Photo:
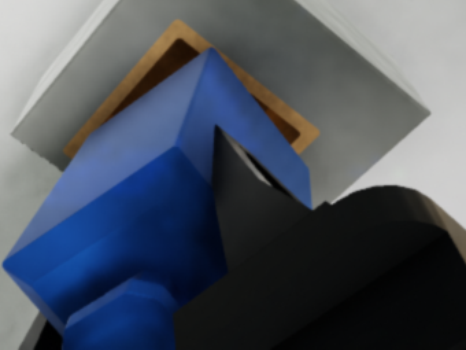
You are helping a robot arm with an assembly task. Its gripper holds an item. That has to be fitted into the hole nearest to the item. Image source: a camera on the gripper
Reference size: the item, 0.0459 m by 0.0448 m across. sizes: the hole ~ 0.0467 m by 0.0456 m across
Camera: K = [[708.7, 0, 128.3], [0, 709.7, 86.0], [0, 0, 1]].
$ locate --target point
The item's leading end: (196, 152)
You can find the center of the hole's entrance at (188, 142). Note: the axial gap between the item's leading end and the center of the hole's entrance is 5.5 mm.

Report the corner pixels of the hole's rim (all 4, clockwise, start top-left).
(178, 36), (302, 133), (196, 235), (79, 150)

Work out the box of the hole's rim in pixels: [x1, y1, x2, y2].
[79, 36, 302, 235]

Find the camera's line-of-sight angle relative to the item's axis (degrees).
24

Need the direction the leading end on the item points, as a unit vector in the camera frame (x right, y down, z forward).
[0.20, -0.31, 0.93]

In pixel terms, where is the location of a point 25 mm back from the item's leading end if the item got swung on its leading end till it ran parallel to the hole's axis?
(194, 199)

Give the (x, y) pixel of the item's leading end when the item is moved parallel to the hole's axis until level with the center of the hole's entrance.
(196, 143)

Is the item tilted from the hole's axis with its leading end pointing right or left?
Right

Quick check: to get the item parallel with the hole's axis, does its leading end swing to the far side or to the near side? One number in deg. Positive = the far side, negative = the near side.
-5

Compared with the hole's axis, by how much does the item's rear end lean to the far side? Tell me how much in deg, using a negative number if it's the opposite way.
-5

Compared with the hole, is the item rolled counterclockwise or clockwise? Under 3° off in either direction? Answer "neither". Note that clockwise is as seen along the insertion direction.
Clockwise

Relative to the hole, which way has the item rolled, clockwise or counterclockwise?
Clockwise

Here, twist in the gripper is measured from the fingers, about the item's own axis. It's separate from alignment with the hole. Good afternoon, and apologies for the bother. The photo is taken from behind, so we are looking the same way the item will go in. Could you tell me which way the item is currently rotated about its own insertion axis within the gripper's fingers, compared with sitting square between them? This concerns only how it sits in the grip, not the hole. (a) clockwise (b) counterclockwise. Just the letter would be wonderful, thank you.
a

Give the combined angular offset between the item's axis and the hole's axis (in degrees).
8
